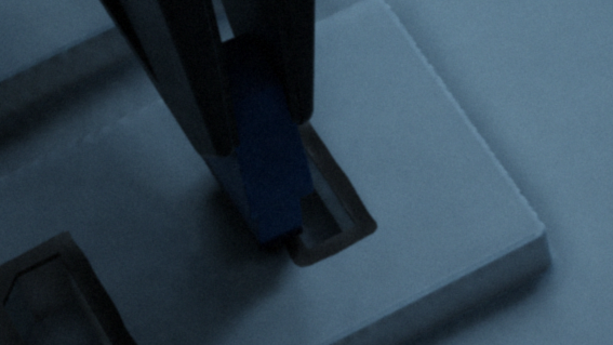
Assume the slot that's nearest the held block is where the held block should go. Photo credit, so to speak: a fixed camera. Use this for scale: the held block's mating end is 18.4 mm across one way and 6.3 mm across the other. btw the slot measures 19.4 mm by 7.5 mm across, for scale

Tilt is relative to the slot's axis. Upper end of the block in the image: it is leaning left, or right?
right
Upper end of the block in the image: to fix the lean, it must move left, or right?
left
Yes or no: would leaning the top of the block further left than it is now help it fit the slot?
yes
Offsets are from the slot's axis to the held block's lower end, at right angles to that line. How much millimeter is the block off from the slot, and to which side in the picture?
6.5 mm to the left
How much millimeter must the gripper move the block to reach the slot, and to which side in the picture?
6.5 mm to the right
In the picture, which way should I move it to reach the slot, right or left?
right
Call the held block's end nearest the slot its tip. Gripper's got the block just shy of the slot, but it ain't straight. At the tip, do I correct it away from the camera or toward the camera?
Toward
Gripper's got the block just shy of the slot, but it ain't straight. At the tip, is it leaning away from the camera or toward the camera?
Away
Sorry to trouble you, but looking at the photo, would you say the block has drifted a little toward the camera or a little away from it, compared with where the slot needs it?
toward
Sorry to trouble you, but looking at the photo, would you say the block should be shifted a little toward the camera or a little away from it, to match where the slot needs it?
away
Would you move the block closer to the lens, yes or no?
No
